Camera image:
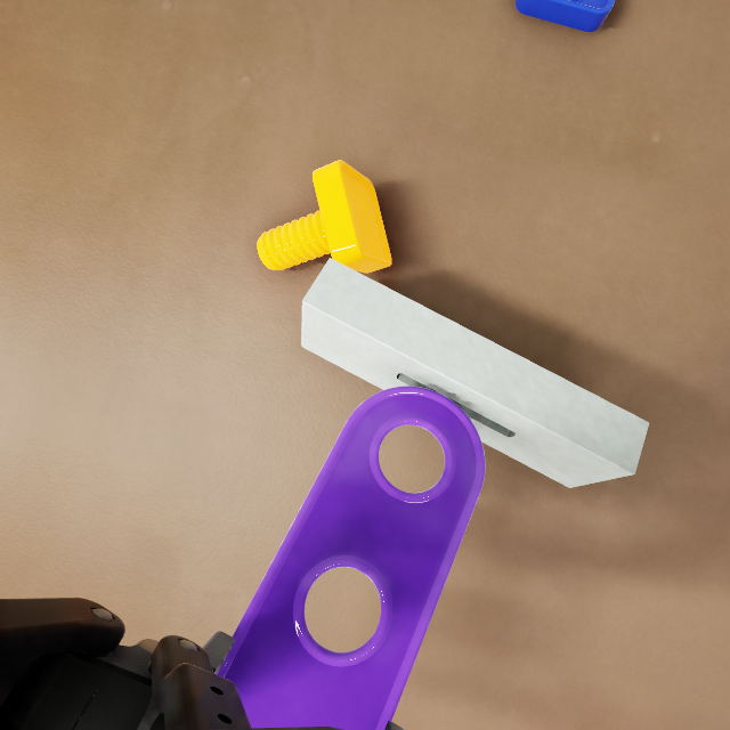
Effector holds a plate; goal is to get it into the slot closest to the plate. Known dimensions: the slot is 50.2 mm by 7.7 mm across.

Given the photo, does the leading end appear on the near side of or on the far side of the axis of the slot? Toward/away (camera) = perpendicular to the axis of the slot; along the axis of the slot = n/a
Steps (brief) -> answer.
Leading end at [441, 395], slot at [455, 405]
Gap along the axis ≈ 2.7 mm
Pushed straight in, it lands at [444, 388]
Its miss has a component of 10.5 px to the near side
Scale that way ≈ 1.01 px/mm
Offset = 10.5 / 1.01 = 10.4 mm
So: Near side
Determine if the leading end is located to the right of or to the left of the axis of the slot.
Left
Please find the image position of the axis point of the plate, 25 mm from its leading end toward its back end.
[413, 455]
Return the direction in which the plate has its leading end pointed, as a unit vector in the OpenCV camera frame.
[0.45, -0.81, 0.37]
